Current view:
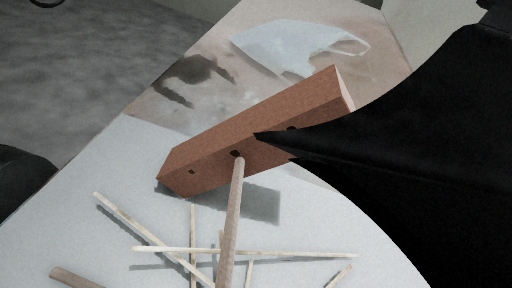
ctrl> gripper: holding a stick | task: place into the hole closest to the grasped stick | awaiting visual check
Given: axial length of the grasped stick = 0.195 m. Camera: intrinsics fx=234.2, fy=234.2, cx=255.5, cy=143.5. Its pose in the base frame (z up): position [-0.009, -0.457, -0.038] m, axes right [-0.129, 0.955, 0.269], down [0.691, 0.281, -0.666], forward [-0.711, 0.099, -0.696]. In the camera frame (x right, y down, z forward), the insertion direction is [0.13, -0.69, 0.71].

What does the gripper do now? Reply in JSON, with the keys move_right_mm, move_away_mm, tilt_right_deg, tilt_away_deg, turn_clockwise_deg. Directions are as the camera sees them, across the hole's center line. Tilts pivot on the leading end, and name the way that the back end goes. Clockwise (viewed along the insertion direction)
{"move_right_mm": -4.7, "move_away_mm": -1.8, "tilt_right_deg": -4, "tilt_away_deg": 8, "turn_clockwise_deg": 0}
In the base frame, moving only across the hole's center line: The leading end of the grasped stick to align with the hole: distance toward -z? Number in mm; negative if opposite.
-1.5
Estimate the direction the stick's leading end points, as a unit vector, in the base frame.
[-0.99, -0.06, -0.15]
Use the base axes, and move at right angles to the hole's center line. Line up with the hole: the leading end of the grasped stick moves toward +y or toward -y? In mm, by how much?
-y, 4.8 mm
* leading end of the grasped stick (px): [240, 160]
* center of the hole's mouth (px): [234, 153]
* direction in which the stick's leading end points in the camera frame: [0.03, -0.60, 0.80]
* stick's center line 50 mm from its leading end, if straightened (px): [223, 228]
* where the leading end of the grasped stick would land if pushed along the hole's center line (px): [240, 156]
